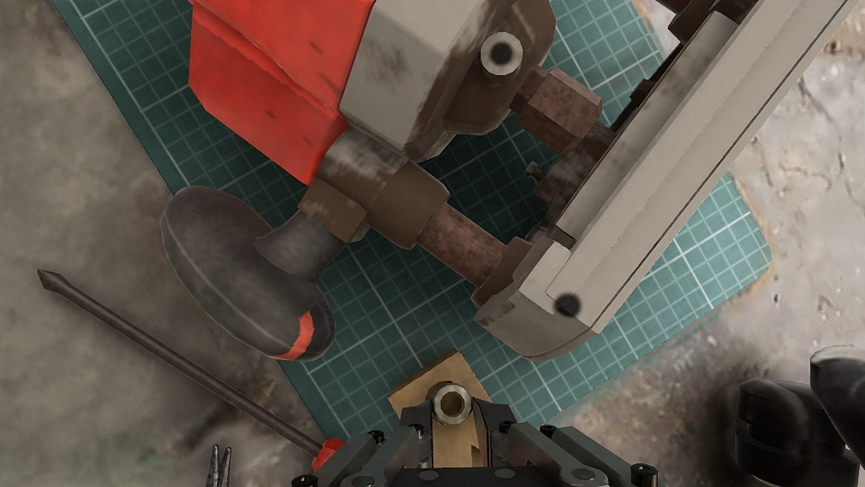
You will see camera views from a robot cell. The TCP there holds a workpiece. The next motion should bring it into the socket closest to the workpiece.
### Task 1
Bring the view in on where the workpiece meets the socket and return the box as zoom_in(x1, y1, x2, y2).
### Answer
zoom_in(390, 360, 490, 460)
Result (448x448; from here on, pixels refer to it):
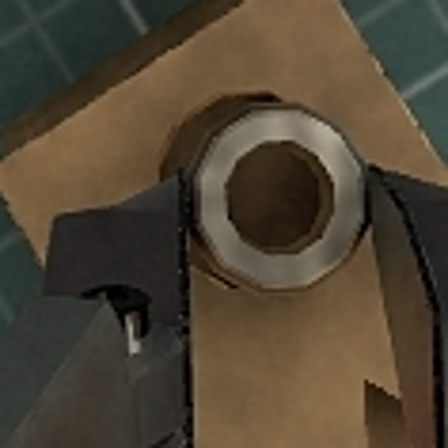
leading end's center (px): (274, 197)
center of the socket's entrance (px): (246, 188)
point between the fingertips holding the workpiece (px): (276, 189)
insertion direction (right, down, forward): [0.07, 0.32, 0.95]
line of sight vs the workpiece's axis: 3 deg
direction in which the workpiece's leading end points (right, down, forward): [-0.01, 0.31, 0.95]
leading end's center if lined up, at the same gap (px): (245, 188)
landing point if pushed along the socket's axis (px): (275, 197)
